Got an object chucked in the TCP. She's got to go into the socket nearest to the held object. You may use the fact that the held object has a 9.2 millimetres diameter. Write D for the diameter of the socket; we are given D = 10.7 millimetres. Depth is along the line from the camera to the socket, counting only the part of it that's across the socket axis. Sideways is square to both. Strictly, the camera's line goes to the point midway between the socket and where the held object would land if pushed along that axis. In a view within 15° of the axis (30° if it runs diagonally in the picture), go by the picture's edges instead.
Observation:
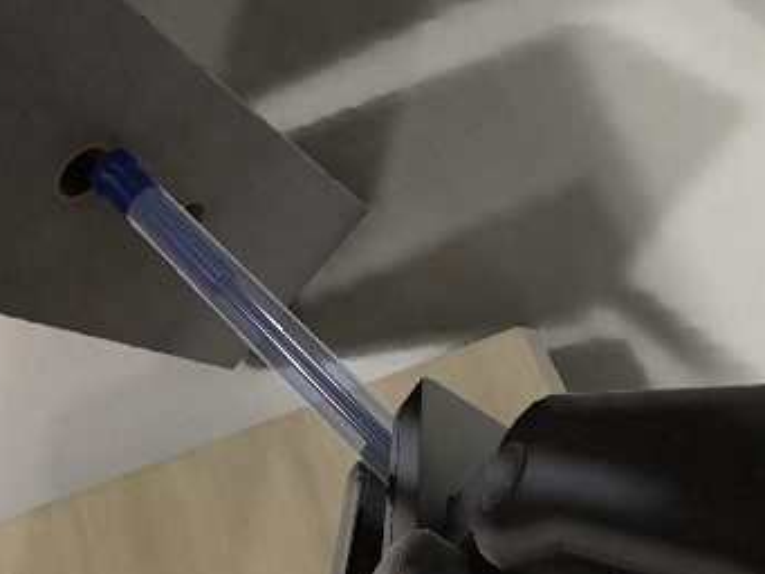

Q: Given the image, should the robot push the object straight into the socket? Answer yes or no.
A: No. Move the object 4 mm left and 3 mm closer to the camera. Then guide it straight in.
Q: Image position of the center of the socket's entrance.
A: x=84, y=172
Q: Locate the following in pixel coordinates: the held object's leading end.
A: x=110, y=169
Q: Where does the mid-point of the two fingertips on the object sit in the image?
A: x=453, y=468
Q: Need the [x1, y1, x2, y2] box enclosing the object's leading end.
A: [89, 148, 130, 189]
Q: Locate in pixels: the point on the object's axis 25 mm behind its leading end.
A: x=203, y=262
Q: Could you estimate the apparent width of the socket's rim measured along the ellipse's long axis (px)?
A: 62
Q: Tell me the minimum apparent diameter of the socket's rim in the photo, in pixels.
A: 34
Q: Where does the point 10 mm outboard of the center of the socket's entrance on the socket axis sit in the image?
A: x=119, y=208
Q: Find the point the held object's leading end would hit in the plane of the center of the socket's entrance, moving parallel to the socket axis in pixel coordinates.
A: x=106, y=165
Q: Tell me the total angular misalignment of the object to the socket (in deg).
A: 1
